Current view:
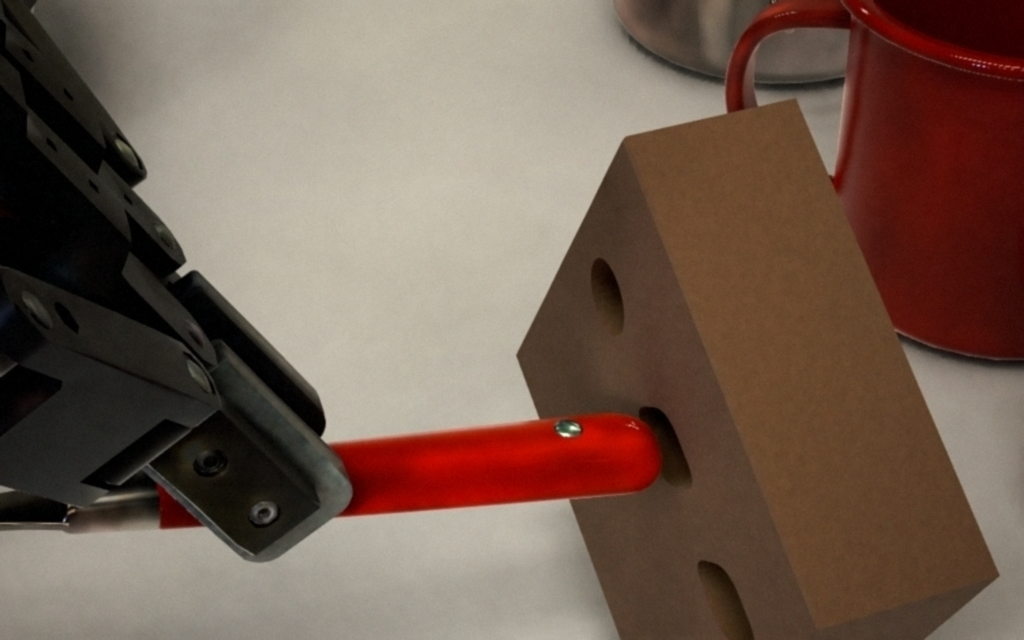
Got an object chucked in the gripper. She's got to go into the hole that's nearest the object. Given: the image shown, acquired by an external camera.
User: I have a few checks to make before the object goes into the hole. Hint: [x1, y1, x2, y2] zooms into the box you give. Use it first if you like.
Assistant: [210, 120, 730, 640]
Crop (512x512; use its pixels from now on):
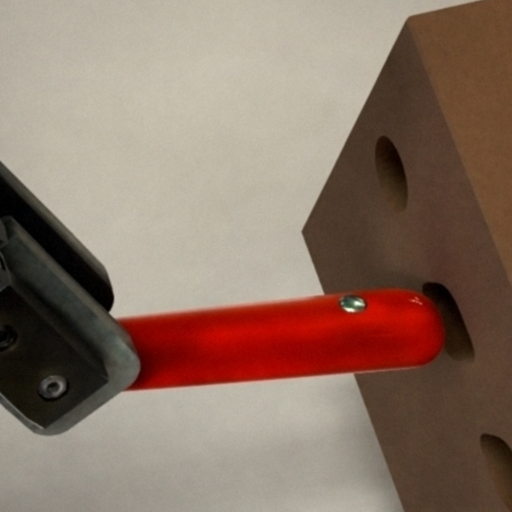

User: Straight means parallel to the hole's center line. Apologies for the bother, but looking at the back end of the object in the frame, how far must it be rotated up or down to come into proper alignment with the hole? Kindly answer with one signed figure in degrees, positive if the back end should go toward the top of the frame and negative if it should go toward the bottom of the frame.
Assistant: -8°

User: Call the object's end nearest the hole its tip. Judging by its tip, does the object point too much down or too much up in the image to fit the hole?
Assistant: down

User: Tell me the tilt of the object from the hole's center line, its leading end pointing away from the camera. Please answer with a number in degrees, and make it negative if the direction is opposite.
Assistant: 0

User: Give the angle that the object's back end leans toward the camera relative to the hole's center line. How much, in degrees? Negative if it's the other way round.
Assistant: 0

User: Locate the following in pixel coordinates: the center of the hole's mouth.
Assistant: [448, 322]

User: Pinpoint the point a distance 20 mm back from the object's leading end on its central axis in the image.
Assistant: [331, 335]

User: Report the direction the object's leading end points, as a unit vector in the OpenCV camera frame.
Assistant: [0.95, -0.09, 0.28]

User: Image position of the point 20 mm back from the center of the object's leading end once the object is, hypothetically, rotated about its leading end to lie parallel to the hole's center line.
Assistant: [334, 352]

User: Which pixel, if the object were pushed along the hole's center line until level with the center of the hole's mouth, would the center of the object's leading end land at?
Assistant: [448, 321]

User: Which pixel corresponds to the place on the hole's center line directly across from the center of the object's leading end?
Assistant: [440, 324]

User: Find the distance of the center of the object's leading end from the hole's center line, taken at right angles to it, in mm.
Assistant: 0.3 mm
